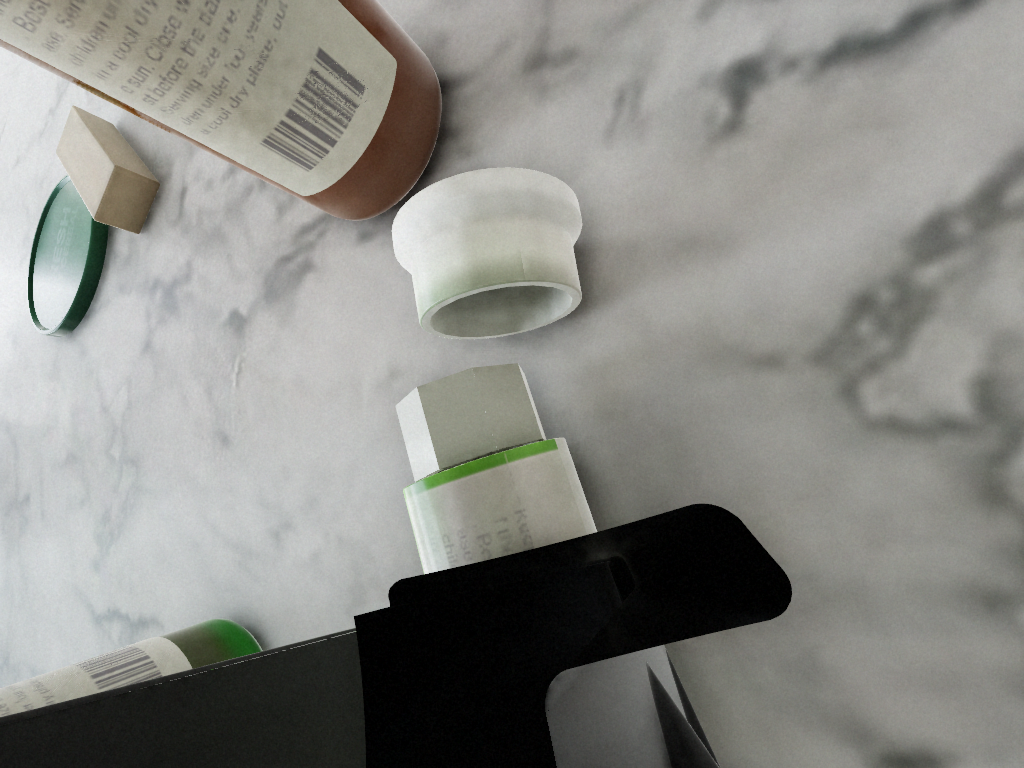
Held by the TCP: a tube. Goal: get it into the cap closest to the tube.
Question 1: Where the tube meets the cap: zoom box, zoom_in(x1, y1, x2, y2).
zoom_in(280, 200, 730, 650)
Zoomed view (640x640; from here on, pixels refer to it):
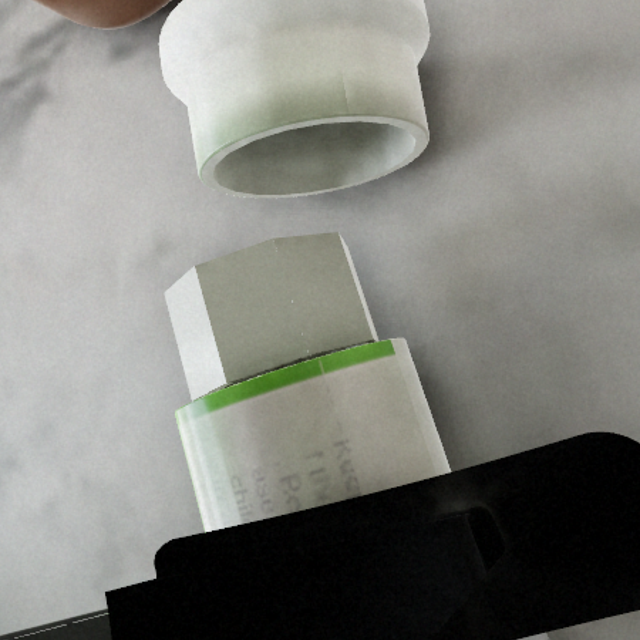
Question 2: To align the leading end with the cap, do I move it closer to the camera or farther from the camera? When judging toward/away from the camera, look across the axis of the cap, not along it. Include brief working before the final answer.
Leading end at [259, 268], cap at [315, 163]
Gap along the axis ≈ 11.6 mm
Pushed straight in, it lands at [246, 181]
Its miss has a component of 7.4 px farther from the camera
Scale that way ≈ 2.45 px/mm
Offset = 7.4 / 2.45 = 3.0 mm
Final answer: Closer
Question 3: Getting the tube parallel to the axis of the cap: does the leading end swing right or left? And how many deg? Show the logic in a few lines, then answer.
Leading end at [259, 268]
20 mm back along its center line: [306, 425]
If it were straight, that would be at [284, 430]
The difference has a component of 23.5 px right
At about 8.38 px/mm, that's 23.5 / 8.38 = 2.8 mm
Its rear end leans asin(2.8 / 20) = 8° that way, so its leading end points left
Final answer: 8° right
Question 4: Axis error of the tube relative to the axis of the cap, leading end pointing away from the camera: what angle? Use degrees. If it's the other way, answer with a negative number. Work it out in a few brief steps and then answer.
If it were straight, the tube would be seen about 80° from end-on
It's seen about 76° from end-on
Its rear end leans 80 - 76 = 4° closer to the camera, so its leading end points farther from the camera
Final answer: +4
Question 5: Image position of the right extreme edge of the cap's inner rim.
[415, 148]
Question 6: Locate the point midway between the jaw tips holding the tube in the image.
[363, 578]
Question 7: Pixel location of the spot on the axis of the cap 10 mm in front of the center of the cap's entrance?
[328, 240]
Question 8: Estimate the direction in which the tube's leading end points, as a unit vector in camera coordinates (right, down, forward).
[-0.30, -0.93, 0.22]
